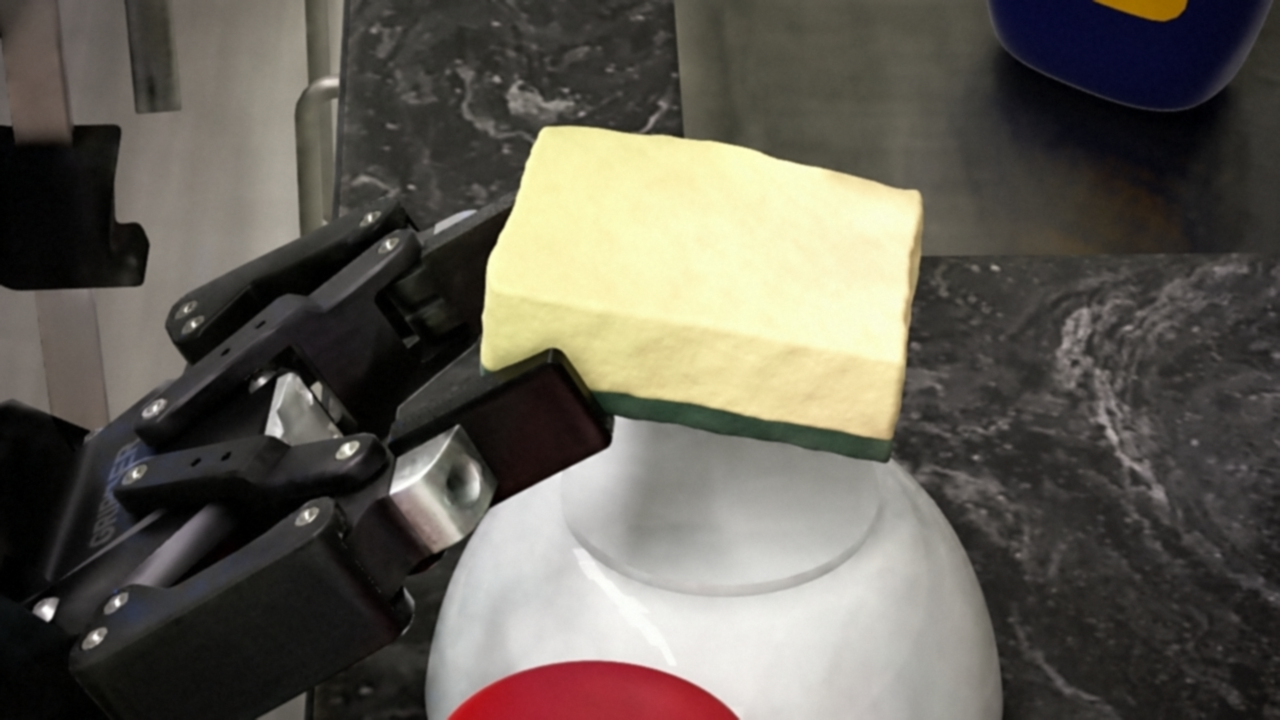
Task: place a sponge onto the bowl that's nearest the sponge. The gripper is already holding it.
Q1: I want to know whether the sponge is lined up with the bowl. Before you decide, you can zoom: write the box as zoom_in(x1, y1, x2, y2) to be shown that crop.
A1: zoom_in(310, 0, 970, 660)
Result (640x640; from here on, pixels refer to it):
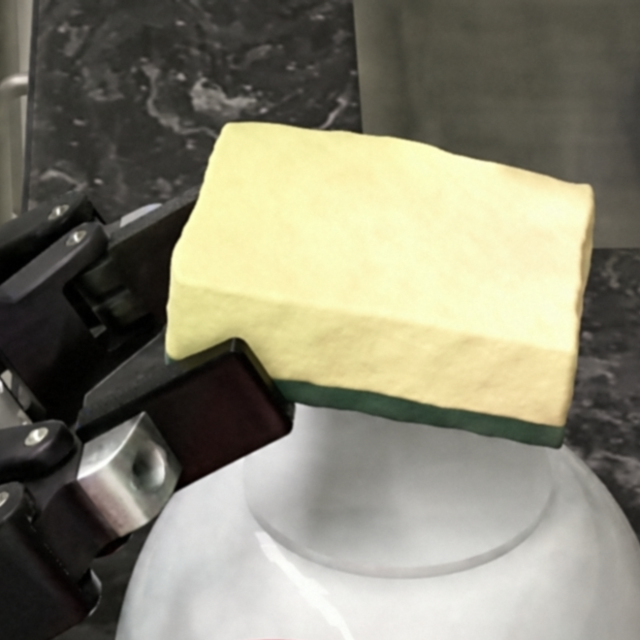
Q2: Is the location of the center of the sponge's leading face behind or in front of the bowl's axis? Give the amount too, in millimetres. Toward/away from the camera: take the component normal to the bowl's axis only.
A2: In front, 2.6 mm
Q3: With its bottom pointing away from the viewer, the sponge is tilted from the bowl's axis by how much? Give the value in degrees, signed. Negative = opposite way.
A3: -4.0
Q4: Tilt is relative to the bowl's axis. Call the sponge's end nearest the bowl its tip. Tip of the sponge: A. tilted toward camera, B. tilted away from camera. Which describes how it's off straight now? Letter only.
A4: A
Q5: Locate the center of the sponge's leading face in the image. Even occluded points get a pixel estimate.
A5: (379,326)
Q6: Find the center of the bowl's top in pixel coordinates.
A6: (397,471)
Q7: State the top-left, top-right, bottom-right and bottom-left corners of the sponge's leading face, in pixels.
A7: (211,205), (585,271), (559,457), (156,385)
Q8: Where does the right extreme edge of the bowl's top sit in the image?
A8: (553,475)
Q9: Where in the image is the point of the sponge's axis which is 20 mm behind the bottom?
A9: (393,240)
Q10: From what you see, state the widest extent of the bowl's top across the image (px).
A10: 308 px
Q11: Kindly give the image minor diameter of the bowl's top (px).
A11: 186 px
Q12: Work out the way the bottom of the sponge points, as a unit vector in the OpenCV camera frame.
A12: [-0.13, 0.84, 0.52]
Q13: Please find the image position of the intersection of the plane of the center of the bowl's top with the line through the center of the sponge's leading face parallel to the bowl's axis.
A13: (375,478)
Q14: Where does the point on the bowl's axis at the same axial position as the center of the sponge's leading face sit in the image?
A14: (401,319)
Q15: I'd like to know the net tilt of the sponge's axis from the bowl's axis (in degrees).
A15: 7.7 degrees
